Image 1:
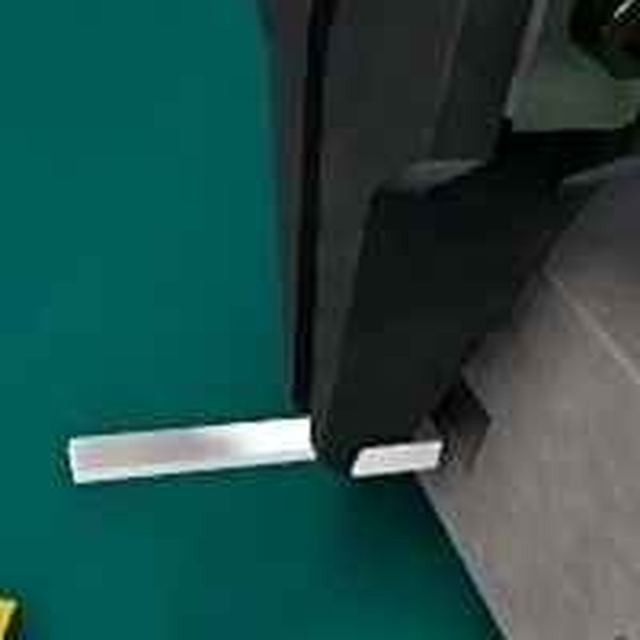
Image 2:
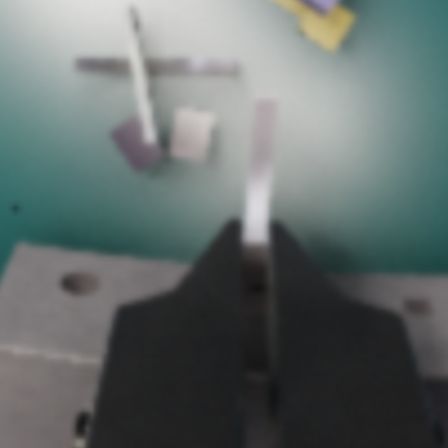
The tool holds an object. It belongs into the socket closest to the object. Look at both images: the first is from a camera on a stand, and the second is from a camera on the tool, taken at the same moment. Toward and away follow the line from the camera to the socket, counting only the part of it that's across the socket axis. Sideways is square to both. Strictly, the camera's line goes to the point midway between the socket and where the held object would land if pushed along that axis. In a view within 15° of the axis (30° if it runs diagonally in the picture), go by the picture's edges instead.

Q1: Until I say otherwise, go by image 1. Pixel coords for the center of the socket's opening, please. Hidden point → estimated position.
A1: (449, 400)
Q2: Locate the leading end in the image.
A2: (419, 420)
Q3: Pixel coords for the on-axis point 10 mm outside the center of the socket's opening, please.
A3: (339, 403)
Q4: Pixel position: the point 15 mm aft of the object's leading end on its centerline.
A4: (244, 436)
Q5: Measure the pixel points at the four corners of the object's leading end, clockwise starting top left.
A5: (403, 376), (443, 441), (435, 467), (396, 401)
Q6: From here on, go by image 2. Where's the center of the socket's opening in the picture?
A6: (250, 300)
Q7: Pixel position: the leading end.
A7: (251, 280)
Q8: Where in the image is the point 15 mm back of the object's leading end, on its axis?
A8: (259, 187)
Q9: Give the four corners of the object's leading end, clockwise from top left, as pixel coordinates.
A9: (226, 274), (275, 277), (276, 286), (226, 283)
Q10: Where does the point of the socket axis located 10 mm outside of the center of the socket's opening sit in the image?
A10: (255, 242)
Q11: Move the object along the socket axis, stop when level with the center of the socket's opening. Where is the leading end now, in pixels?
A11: (250, 292)
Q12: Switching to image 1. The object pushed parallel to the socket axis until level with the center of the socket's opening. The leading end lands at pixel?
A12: (442, 419)
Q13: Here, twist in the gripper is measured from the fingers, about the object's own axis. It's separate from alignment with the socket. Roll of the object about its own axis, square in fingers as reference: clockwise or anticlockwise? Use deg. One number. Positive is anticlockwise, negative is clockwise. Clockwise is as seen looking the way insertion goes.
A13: 0
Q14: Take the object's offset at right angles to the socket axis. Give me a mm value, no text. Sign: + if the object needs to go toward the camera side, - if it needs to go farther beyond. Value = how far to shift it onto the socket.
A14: 1
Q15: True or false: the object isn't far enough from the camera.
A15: False
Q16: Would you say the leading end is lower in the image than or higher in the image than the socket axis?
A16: lower
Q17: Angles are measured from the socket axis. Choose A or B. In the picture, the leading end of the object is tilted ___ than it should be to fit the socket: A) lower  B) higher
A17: B
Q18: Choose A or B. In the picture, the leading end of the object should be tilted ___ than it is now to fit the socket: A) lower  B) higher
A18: A
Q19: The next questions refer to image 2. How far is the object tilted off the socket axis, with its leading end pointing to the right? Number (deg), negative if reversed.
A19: 0
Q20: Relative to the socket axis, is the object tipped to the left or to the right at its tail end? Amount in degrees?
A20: 0 degrees
